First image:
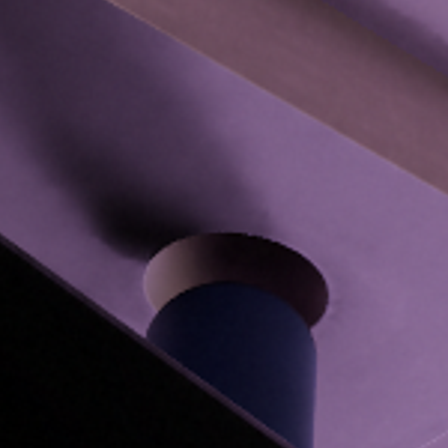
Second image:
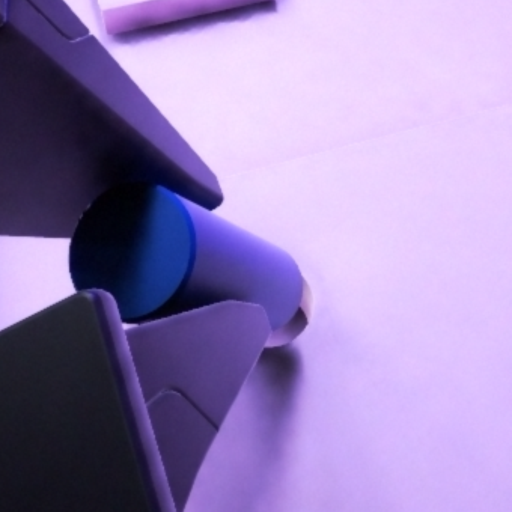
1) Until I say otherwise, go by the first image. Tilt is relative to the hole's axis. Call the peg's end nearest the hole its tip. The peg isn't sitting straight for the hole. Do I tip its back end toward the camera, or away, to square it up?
Away

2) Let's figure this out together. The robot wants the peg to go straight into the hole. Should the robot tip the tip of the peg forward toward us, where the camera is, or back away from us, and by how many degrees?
Forward toward us, 26 degrees.

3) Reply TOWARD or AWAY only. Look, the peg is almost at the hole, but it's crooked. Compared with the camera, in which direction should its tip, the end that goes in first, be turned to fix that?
TOWARD

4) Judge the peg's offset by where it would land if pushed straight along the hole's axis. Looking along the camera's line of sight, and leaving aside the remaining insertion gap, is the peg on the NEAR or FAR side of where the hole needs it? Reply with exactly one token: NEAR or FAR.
NEAR
